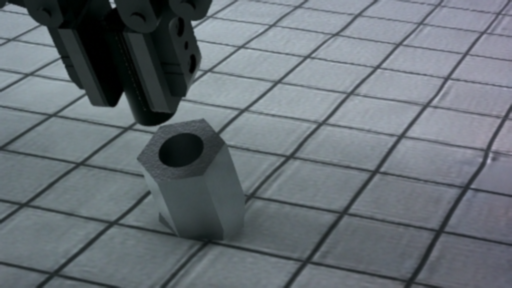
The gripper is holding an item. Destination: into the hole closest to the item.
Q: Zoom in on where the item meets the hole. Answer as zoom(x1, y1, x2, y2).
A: zoom(30, 0, 310, 280)
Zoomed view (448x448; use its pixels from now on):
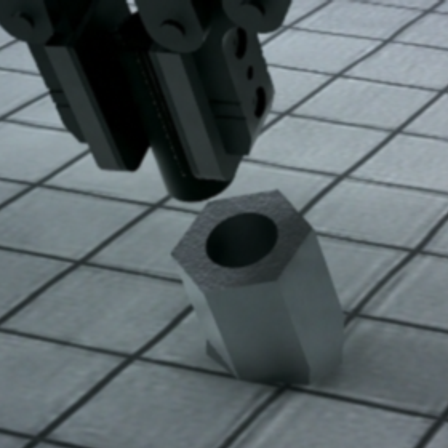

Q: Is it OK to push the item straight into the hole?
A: Not yet. Move the item 3.3 mm to the right and 1.6 mm away from the viewer. Then slide it straight in.
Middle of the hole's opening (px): (241, 240)
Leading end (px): (200, 176)
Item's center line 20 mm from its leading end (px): (174, 107)
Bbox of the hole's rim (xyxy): [205, 212, 278, 268]
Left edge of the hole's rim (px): (206, 253)
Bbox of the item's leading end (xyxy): [164, 150, 236, 203]
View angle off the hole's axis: 46°
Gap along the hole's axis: 23.4 mm
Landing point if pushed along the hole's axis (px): (229, 250)
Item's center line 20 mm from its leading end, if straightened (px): (174, 109)
